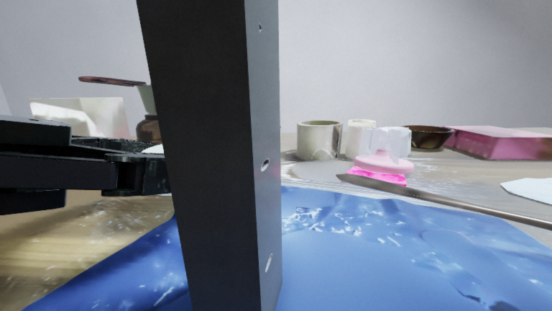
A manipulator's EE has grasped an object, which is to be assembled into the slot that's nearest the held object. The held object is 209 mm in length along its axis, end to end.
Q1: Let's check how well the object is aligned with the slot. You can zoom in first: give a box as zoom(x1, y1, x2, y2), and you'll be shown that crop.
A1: zoom(210, 20, 440, 250)
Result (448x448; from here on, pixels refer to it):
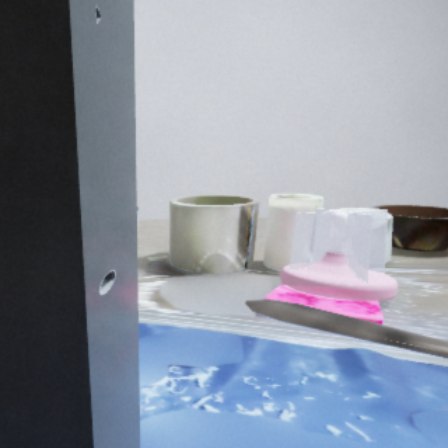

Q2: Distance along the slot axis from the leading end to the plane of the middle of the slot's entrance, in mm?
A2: 30.2 mm

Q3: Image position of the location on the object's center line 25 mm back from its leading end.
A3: (386, 335)

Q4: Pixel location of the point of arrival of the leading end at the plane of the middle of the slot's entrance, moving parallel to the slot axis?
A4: (107, 291)

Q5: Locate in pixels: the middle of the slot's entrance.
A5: (108, 282)

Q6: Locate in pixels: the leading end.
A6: (246, 302)

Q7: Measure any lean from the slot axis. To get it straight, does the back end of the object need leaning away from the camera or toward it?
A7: Away from the camera

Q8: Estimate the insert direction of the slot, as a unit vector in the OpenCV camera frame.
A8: [-0.97, -0.06, 0.25]

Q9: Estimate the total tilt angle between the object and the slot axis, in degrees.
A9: 26.7 degrees
